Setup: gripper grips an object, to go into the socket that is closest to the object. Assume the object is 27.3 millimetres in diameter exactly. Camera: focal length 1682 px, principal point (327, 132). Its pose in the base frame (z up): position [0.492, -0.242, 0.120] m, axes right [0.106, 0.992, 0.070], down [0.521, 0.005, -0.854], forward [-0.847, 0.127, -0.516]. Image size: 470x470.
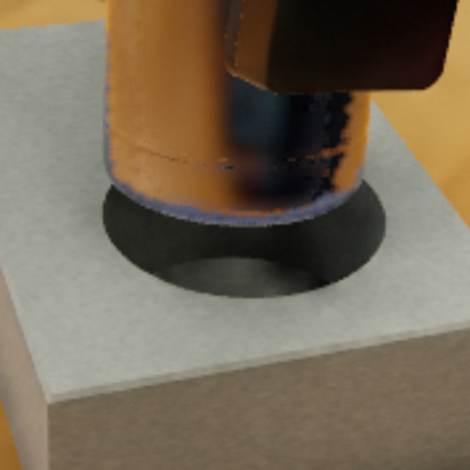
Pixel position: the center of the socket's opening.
(245, 212)
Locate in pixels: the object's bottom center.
(233, 180)
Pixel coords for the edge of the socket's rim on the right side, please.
(386, 219)
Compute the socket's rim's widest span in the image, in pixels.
283 px
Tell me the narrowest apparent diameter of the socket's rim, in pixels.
158 px
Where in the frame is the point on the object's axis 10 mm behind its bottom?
(238, 90)
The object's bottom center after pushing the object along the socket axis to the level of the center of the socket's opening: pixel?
(231, 216)
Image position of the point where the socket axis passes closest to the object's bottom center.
(247, 177)
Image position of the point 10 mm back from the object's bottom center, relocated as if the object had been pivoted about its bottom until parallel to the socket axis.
(237, 98)
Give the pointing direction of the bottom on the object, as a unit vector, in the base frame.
[0.19, -0.02, -0.98]
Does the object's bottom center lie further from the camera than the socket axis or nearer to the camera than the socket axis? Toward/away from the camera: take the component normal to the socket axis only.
Nearer
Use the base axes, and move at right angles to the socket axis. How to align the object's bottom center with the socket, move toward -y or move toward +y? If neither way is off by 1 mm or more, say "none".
+y
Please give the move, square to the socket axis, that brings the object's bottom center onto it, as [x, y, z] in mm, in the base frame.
[-0.7, 1.5, 0.0]
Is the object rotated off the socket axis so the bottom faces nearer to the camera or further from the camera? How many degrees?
Nearer, 11°
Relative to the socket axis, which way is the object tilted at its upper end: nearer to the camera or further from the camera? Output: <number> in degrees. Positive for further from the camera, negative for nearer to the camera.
11
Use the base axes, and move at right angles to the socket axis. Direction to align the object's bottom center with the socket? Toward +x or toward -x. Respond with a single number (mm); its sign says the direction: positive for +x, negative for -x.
-1
